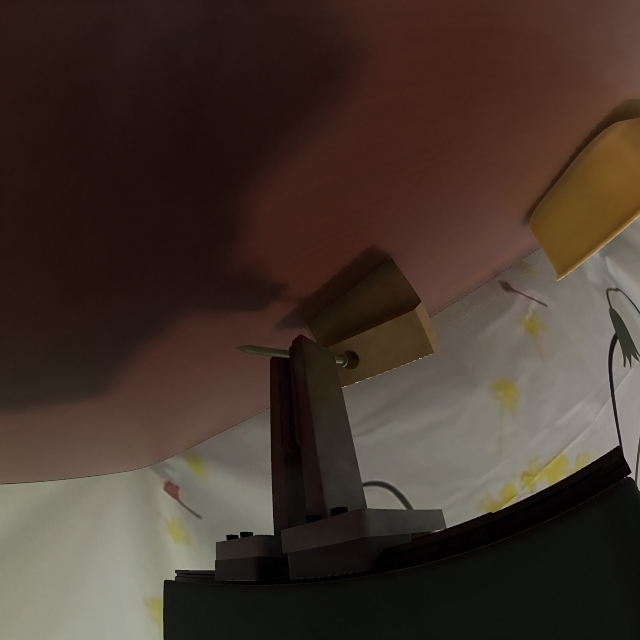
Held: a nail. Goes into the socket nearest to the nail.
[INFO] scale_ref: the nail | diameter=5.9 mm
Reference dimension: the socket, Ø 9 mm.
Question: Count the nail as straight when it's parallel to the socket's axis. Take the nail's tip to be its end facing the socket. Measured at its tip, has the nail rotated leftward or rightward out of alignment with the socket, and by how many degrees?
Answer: Rightward, 17°
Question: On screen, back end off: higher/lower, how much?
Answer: Higher, 18°
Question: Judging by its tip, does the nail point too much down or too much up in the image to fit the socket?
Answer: down
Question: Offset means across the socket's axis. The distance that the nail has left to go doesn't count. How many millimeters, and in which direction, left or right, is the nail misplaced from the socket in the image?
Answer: 3 mm, left
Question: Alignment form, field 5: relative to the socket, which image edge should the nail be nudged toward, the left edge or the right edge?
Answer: Right edge
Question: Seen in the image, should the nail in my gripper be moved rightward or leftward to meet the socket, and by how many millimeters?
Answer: Rightward, 3 mm
